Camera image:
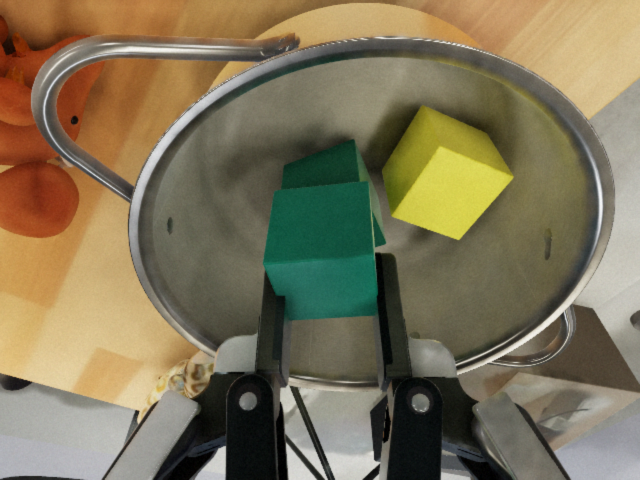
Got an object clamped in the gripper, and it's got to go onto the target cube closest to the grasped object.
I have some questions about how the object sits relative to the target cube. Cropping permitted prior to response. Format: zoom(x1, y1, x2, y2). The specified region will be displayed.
zoom(180, 90, 450, 360)
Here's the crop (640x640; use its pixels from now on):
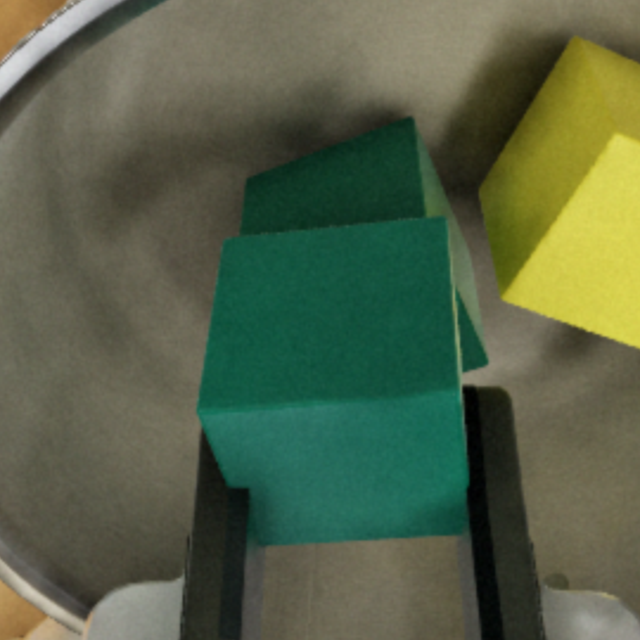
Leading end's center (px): (349, 304)
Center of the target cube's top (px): (365, 328)
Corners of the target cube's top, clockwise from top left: (229, 286), (426, 218), (491, 367), (313, 420)
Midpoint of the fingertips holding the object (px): (362, 416)
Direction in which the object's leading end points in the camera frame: [0.03, -0.75, 0.67]
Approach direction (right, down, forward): [0.00, -0.67, 0.74]
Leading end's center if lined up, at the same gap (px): (365, 343)
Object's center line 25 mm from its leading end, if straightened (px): (352, 435)
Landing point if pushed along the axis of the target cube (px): (348, 289)
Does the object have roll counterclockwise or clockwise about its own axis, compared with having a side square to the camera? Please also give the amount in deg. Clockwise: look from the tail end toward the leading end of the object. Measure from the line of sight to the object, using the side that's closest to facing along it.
Counterclockwise, 10°
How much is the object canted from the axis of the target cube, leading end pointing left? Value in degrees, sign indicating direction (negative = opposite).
-2
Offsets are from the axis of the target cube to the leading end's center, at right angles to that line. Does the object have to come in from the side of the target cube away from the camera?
No
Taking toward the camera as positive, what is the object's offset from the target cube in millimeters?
7.3 mm
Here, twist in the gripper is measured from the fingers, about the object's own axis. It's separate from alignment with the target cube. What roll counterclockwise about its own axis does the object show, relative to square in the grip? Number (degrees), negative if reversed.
7
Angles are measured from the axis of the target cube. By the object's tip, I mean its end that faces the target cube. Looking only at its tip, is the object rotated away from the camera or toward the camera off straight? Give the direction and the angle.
Toward the camera, 6°
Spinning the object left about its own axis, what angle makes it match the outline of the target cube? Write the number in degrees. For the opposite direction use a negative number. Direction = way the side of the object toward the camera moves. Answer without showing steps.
14
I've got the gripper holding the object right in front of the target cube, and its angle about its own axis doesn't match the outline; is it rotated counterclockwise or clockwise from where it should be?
It's rotated 14° clockwise from where it should be.
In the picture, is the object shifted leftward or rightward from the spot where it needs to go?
It's shifted leftward.
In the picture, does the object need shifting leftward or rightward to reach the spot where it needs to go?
It needs shifting rightward.
